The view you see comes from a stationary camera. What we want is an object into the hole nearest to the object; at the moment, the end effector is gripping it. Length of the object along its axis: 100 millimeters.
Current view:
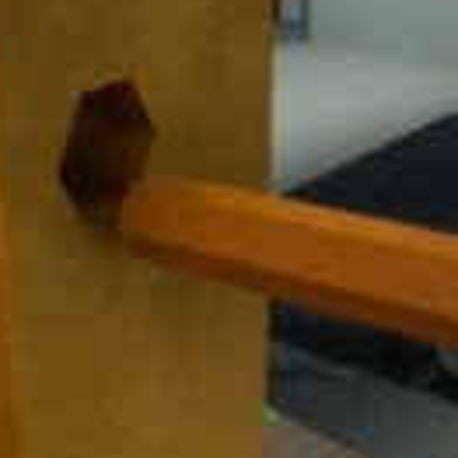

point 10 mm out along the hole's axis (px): [205, 176]
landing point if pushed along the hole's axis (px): [109, 204]
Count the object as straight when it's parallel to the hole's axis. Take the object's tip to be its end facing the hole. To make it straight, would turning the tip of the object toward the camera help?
Yes
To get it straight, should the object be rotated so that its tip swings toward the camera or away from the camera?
Toward the camera
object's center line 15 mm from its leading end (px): [292, 248]
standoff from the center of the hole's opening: 3 mm
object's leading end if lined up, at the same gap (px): [140, 161]
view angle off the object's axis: 50°
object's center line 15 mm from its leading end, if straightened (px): [295, 257]
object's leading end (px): [140, 213]
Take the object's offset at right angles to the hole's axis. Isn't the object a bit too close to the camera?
No
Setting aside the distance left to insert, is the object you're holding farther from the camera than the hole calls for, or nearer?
Farther
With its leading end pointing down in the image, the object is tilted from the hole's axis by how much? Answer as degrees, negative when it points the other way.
+2
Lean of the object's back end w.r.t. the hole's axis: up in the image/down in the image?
up
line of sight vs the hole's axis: 50°
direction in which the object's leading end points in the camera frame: [-0.75, -0.15, 0.64]
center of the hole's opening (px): [109, 153]
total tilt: 3°
